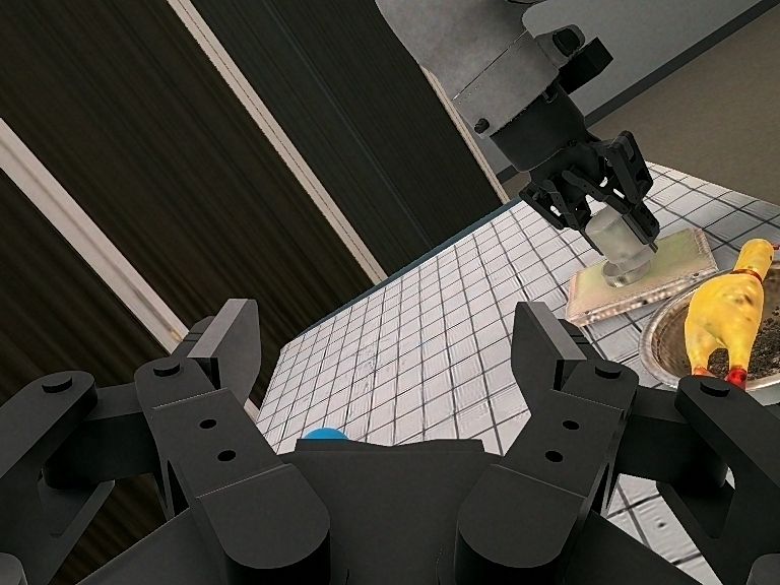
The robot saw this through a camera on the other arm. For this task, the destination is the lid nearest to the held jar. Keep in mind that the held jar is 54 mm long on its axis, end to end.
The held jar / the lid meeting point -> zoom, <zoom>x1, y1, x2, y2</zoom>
<zoom>590, 180, 740, 330</zoom>
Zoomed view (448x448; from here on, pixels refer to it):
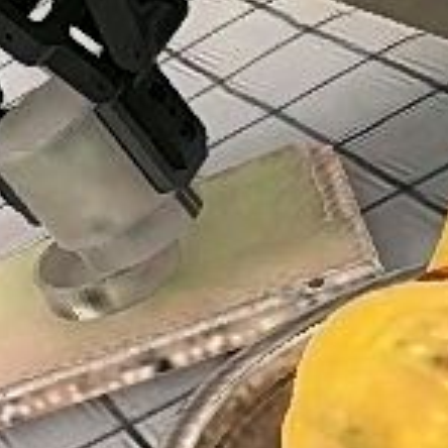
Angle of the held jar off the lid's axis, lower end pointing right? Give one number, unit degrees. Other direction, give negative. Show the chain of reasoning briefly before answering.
Lower end at (144, 228)
50 mm back along its center line: (52, 116)
If it were straight, that would be at (78, 104)
The difference has a component of 27.9 px left
At about 3.37 px/mm, that's 27.9 / 3.37 = 8.3 mm
Its top leans asin(8.3 / 50) = 10° that way, so its lower end points right
Answer: 10
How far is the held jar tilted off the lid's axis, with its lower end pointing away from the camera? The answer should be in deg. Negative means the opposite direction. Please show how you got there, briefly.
If it were straight, the held jar would be seen about 63° from end-on
It's seen about 66° from end-on
Its top leans 66 - 63 = 3° farther from the camera, so its lower end points closer to the camera
Answer: -3
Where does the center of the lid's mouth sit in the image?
(98, 249)
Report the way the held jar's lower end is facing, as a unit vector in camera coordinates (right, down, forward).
[0.68, 0.71, 0.19]
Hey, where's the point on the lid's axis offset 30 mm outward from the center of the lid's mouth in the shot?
(59, 178)
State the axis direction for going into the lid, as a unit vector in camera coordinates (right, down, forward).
[0.56, 0.77, 0.30]
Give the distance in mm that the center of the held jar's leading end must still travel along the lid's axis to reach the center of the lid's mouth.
5.2 mm
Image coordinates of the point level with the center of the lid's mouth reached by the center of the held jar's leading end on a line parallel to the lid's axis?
(150, 241)
